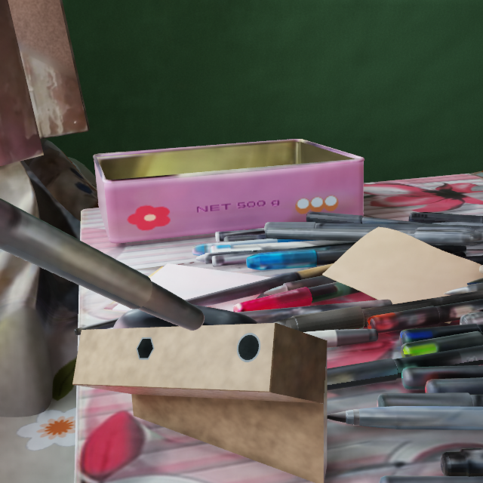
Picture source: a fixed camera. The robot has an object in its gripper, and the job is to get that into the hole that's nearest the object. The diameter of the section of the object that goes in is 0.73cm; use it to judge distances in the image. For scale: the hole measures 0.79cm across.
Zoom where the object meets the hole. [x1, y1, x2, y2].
[70, 210, 290, 430]
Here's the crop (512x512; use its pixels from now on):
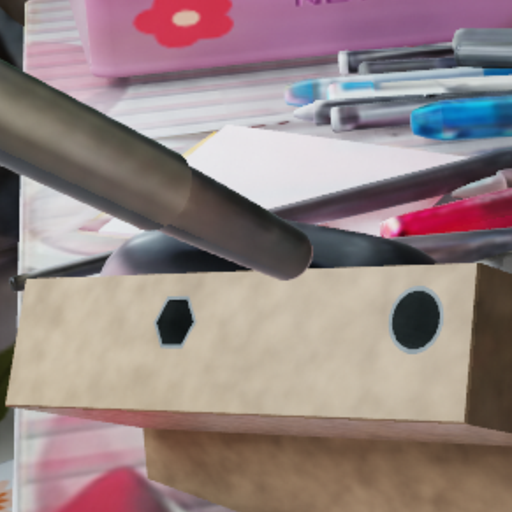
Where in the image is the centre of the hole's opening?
(415, 319)
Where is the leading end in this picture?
(295, 257)
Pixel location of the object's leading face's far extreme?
(275, 252)
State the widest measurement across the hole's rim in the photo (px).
60
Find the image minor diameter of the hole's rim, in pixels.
47
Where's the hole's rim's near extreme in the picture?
(438, 326)
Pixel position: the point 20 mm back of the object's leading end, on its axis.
(192, 207)
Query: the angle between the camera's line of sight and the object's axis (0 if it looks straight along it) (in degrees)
40
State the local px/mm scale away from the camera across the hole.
5.9
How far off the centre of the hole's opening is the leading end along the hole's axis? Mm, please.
26.1 mm
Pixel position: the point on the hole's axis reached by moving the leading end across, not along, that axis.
(288, 284)
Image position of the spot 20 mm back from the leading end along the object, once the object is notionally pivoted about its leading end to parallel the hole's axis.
(180, 222)
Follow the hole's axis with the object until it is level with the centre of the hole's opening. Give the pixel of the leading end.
(421, 296)
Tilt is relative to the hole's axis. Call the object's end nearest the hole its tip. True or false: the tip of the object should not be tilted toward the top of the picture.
False
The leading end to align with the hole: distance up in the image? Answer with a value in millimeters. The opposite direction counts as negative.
-3.2
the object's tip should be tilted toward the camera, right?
yes
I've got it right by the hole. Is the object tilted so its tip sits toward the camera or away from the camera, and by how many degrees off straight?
Tip away from the camera, 3°
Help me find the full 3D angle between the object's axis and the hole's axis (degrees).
7
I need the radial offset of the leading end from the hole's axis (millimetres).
3.3
